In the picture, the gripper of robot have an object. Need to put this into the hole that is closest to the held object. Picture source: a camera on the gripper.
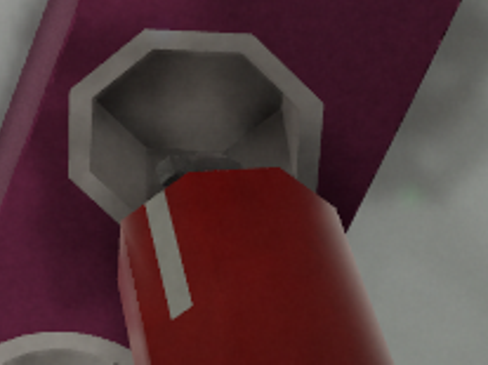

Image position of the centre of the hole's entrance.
[193, 141]
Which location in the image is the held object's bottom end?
[204, 173]
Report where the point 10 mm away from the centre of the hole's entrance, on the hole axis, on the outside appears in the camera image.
[195, 175]
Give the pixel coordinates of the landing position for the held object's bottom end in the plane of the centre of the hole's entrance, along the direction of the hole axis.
[203, 165]
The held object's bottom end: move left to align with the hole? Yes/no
yes
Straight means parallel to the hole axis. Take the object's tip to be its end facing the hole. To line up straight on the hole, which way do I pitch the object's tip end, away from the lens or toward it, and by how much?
Away from the lens, 14°
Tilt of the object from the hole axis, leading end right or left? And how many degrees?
left, 9°
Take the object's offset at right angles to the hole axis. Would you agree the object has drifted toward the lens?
No
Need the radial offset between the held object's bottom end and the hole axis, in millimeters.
5.1 mm
